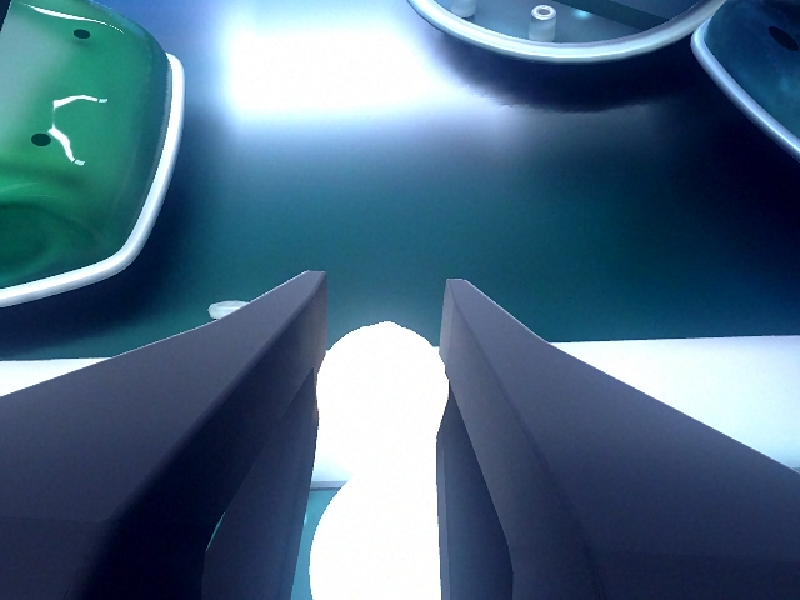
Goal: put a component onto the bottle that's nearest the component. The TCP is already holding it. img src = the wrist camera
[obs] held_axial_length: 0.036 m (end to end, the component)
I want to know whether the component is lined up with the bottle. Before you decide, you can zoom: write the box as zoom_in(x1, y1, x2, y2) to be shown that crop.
zoom_in(90, 110, 580, 600)
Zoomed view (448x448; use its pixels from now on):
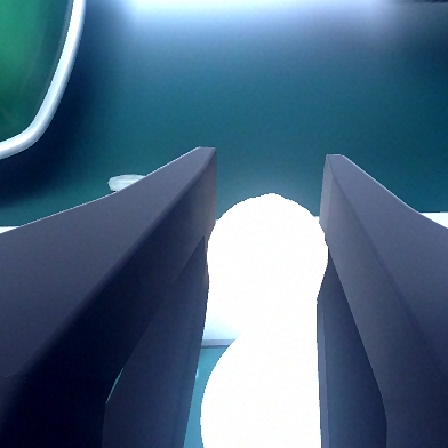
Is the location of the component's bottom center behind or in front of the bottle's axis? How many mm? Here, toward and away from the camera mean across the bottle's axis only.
behind, 3.9 mm
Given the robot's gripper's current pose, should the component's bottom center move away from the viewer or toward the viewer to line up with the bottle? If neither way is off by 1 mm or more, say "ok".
toward
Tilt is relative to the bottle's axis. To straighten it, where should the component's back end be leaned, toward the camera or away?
It should be leaned away from the camera.
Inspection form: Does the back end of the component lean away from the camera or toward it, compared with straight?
The back end leans 17° toward the camera.
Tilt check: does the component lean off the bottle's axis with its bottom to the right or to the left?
left
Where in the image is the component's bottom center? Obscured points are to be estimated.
(264, 283)
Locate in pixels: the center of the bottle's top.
(314, 354)
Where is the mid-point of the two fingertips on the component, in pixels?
(269, 187)
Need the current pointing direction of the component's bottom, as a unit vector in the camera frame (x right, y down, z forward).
[-0.02, 0.37, 0.93]
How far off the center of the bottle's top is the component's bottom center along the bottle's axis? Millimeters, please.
18.6 mm
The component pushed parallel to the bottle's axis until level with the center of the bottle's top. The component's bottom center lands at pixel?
(270, 336)
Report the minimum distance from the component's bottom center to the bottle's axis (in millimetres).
8.3 mm
